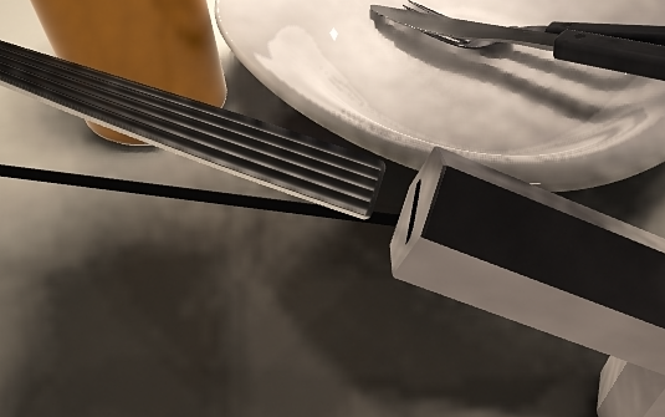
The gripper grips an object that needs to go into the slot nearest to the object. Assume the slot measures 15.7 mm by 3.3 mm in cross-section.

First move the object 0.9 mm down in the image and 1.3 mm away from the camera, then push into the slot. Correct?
Not yet. Tilt the object's rear end 3 degrees up in the image and 6 degrees toward the camera, pivoting on its leading end. Then make that move, and slide it straight in.

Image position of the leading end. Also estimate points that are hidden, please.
(379, 190)

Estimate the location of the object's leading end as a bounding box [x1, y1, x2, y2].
[369, 163, 387, 220]

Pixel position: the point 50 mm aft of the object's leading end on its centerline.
(114, 102)

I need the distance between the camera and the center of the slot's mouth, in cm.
10.5 cm

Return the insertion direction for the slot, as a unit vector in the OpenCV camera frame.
[0.92, 0.37, 0.16]

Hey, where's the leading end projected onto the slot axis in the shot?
(376, 194)

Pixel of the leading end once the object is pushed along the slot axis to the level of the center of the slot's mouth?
(417, 204)

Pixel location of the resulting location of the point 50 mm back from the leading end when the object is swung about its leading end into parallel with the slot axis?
(107, 85)
